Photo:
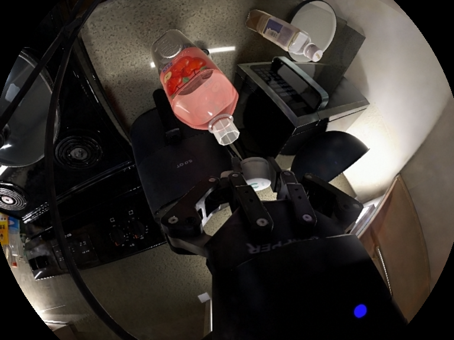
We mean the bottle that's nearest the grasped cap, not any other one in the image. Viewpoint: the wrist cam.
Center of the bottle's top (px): [229, 138]
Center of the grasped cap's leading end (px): [253, 165]
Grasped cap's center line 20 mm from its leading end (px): [255, 182]
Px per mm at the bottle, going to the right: 0.9
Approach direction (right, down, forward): [-0.44, -0.83, 0.34]
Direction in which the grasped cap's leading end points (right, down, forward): [-0.04, -0.86, 0.51]
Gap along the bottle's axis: 41 mm
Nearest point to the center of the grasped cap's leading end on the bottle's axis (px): [247, 168]
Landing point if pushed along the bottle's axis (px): [234, 135]
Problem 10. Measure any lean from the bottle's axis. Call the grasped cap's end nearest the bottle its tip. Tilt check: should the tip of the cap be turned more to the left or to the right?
left
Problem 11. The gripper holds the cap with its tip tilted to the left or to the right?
The tip is tilted to the right.
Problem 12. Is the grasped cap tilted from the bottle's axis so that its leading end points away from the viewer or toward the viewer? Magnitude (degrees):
Away, 16°
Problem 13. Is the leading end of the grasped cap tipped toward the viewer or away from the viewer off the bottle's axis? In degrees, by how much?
Away, 16°
